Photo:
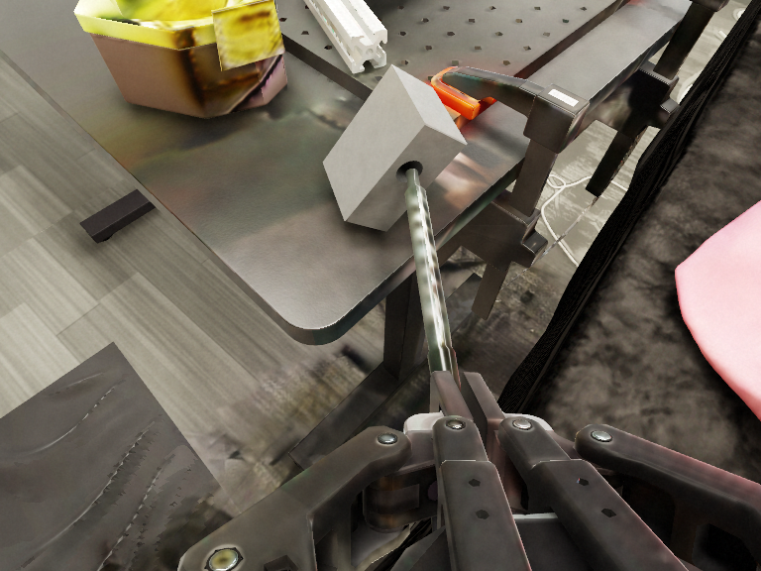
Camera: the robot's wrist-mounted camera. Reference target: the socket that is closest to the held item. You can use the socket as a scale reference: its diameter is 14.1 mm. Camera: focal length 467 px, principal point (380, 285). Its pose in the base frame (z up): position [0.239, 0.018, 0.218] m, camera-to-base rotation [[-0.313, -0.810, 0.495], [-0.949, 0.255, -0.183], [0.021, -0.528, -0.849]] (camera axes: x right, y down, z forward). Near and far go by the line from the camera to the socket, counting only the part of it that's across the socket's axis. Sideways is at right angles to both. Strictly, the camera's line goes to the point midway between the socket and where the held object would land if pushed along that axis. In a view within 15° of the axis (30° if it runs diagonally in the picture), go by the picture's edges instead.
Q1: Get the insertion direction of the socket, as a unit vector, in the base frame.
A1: [1.00, 0.00, 0.00]
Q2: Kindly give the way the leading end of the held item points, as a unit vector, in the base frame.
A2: [0.97, -0.23, 0.05]
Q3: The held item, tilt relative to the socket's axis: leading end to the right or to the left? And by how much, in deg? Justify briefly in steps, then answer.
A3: Leading end at (411, 172)
50 mm back along its center line: (425, 258)
If it were straight, that would be at (451, 251)
The difference has a component of 25.9 px to the left
At about 2.29 px/mm, that's 25.9 / 2.29 = 11.3 mm
Its back end leans asin(11.3 / 50) = 13° that way, so its leading end points to the right
Answer: right, 13°
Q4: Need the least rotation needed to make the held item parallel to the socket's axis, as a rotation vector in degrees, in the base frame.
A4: [0, 3, 13]
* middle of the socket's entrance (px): (409, 171)
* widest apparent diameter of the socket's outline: 29 px
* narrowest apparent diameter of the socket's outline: 19 px
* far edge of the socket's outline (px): (413, 180)
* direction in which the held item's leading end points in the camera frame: [-0.09, -0.87, 0.48]
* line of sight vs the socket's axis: 49°
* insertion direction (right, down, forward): [-0.31, -0.81, 0.50]
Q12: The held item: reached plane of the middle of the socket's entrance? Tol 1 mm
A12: yes
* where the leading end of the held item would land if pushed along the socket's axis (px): (411, 171)
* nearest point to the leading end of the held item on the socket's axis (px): (409, 173)
